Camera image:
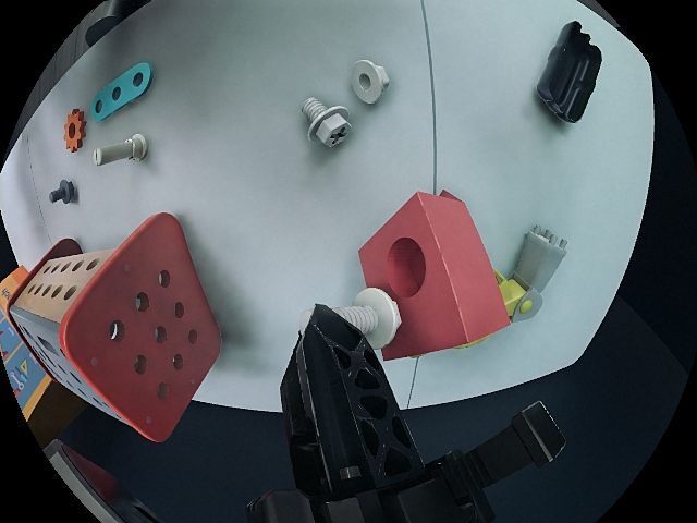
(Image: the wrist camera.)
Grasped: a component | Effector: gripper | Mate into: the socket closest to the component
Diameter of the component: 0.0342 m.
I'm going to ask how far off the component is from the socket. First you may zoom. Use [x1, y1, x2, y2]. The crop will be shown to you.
[240, 220, 480, 460]
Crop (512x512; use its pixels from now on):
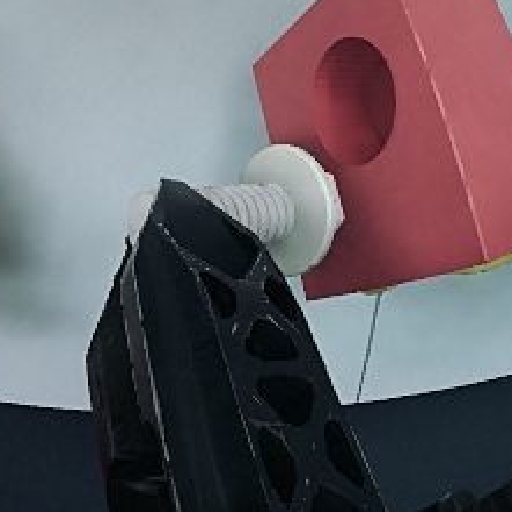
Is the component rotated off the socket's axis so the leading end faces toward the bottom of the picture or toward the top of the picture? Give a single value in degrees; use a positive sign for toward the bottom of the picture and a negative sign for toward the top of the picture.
2
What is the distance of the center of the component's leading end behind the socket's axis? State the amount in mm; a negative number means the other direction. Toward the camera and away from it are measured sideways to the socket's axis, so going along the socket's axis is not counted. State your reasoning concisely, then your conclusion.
Leading end at [311, 207], socket at [349, 101]
Gap along the axis ≈ 11.1 mm
Pushed straight in, it lands at [342, 201]
Its miss has a component of 16.2 px away from the viewer
Scale that way ≈ 2.28 px/mm
Offset = 16.2 / 2.28 = 7.1 mm
Final answer: 7.1
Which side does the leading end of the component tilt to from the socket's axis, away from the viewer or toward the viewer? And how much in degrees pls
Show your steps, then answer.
If it were straight, the component would be seen about 55° from end-on
It's seen about 41° from end-on
Its rear end leans 55 - 41 = 14° toward the viewer, so its leading end points away from the viewer
Final answer: 14° away
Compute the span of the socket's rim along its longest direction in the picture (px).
130
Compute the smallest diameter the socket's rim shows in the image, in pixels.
84
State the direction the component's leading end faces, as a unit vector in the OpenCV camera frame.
[0.75, 0.07, 0.65]
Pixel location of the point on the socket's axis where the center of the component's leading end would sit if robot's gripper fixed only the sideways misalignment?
[318, 102]
